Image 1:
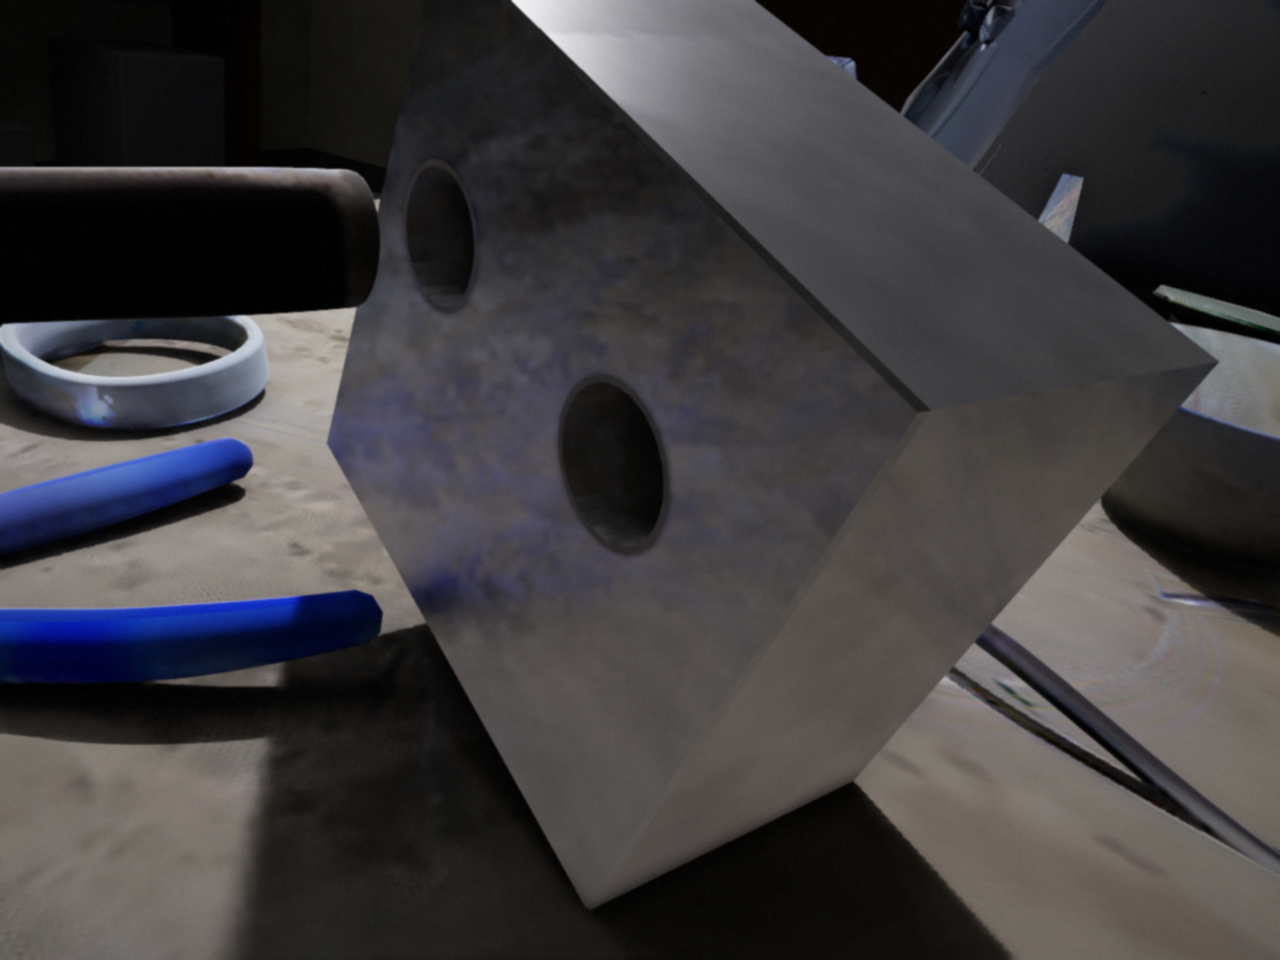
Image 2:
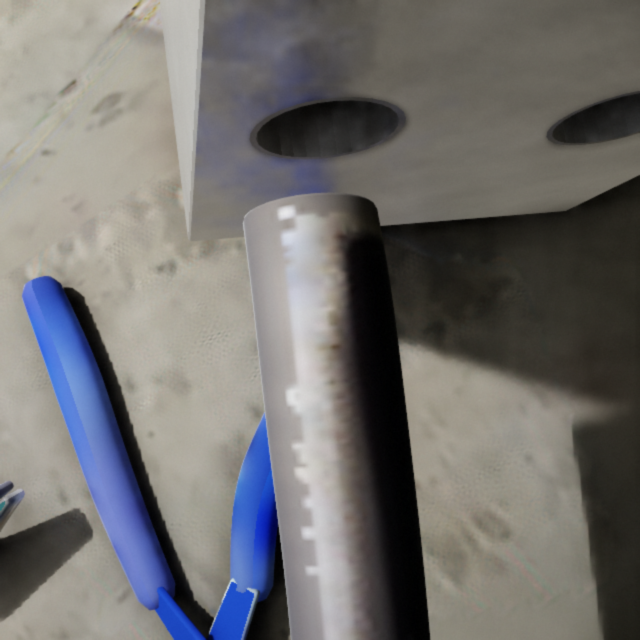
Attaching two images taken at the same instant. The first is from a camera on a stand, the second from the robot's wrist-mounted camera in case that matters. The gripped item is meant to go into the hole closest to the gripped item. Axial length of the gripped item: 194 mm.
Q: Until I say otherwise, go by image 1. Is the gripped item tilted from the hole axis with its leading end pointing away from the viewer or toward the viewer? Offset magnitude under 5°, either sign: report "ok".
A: ok
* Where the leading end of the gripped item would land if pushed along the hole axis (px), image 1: (423, 239)
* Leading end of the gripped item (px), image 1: (356, 239)
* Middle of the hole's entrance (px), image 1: (438, 237)
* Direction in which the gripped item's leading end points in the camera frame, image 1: [0.79, -0.15, 0.60]
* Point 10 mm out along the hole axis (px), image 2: (338, 203)
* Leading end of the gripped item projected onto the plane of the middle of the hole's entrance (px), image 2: (299, 140)
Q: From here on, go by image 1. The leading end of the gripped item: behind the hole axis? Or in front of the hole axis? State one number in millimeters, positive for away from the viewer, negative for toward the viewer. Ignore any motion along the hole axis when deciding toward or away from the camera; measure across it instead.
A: 4
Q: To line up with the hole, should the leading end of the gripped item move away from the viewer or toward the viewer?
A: Toward
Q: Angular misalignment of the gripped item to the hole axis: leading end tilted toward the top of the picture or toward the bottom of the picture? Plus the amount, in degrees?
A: Up, 0.7°
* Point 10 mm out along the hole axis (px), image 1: (369, 238)
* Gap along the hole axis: 10 mm
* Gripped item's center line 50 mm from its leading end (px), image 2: (357, 585)
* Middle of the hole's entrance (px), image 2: (327, 132)
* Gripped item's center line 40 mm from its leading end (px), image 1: (13, 244)
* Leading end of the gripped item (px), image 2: (309, 210)
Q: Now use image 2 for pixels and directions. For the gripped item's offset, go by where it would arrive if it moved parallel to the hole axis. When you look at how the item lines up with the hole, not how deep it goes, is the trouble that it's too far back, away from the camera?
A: Yes
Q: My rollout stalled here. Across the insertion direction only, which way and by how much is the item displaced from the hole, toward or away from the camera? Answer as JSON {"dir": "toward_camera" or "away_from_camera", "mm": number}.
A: {"dir": "away_from_camera", "mm": 2}
